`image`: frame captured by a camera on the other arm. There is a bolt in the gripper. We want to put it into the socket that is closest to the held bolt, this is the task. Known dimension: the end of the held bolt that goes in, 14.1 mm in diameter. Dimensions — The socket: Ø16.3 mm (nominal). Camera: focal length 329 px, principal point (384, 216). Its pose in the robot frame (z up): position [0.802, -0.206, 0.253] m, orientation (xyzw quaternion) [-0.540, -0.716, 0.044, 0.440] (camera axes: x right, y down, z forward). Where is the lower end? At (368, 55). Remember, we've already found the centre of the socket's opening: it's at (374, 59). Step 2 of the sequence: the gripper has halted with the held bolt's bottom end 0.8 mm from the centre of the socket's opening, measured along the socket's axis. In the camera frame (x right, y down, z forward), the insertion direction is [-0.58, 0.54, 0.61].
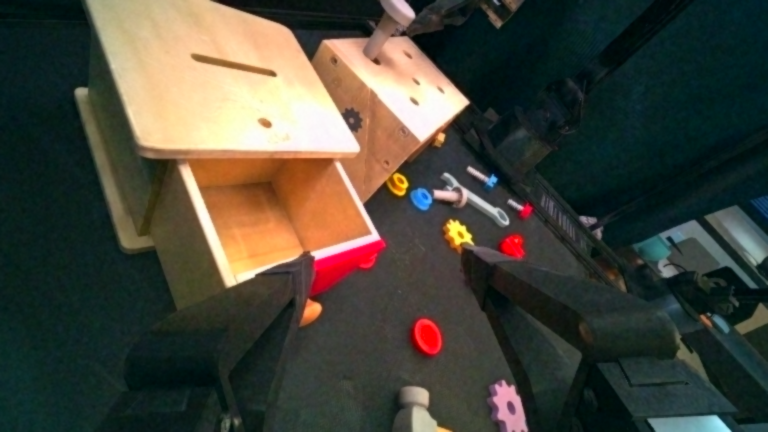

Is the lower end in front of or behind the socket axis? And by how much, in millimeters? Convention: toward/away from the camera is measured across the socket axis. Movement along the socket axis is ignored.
Can't tell exactly from this view: probably between 7.0 mm in front and 6.0 mm behind. I'd look again from closer, or from another side.
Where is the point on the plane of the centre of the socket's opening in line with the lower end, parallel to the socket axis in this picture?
(367, 55)
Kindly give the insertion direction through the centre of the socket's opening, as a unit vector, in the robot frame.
[0.00, 0.00, -1.00]
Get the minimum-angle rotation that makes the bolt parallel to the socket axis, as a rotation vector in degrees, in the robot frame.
[0, -1, 0]
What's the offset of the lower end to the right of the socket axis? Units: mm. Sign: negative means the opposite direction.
-7.3
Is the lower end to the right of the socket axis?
No
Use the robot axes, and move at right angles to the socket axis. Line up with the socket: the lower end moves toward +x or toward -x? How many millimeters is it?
Unclear from this view: somewhere between 5.0 mm -x and 6.0 mm +x. I'd look again from closer, or from another side.
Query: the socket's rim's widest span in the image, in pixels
17 px
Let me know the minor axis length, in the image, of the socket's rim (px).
6 px
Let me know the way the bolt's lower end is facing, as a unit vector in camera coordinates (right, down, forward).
[-0.58, 0.53, 0.62]
